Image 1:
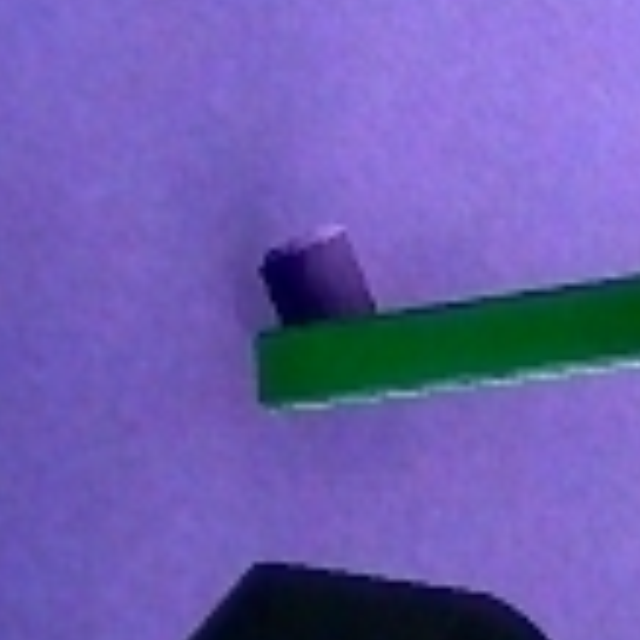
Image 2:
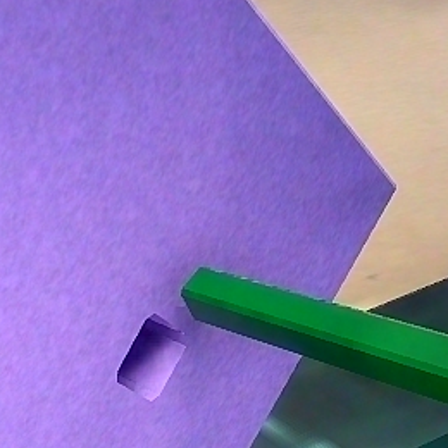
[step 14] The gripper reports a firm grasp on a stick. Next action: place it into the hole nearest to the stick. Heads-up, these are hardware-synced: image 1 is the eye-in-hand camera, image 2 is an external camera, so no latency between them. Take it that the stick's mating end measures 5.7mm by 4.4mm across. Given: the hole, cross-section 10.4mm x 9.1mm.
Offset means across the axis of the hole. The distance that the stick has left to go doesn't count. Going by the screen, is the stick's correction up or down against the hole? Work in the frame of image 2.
The correction is down on the screen.
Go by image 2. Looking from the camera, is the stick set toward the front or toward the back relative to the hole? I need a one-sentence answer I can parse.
It is set toward the front.
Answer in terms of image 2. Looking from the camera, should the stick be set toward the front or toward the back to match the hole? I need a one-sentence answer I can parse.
It should be set toward the back.
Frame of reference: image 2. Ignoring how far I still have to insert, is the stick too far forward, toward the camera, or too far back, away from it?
It's too far forward.
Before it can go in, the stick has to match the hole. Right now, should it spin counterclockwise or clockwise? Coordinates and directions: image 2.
counterclockwise
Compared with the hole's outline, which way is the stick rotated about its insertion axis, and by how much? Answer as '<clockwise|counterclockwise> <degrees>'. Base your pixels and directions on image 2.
clockwise 19
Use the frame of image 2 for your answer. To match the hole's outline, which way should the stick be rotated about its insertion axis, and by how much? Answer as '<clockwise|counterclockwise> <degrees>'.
counterclockwise 19
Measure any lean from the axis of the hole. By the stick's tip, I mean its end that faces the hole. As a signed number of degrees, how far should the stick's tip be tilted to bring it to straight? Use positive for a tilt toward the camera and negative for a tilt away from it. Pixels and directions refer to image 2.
+8°
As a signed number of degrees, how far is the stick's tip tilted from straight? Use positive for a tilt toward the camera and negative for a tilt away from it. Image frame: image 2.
-8°
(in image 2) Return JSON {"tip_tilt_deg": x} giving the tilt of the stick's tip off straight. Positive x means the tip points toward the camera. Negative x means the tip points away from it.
{"tip_tilt_deg": -8}
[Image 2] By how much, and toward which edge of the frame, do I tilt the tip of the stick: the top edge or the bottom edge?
3° toward the top edge
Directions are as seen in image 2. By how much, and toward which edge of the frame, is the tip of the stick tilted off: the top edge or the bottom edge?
3° toward the bottom edge
